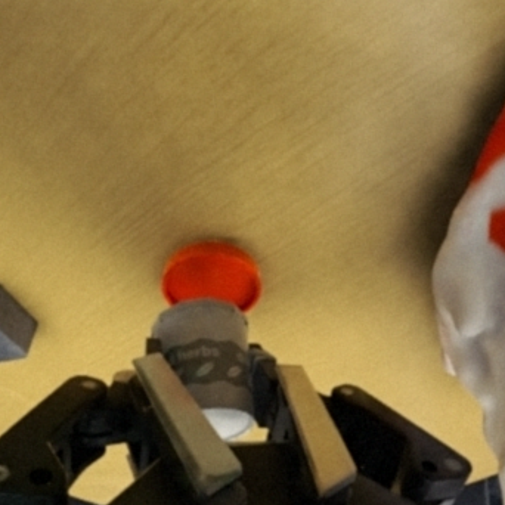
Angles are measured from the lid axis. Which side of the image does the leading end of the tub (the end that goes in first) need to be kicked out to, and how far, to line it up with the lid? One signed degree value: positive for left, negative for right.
-8°
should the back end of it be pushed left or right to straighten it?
left
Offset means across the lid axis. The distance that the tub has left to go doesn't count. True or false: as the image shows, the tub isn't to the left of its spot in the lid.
False
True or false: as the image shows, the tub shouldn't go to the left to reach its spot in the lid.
True
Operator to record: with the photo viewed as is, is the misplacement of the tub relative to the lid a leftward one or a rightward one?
Leftward
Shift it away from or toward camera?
Away
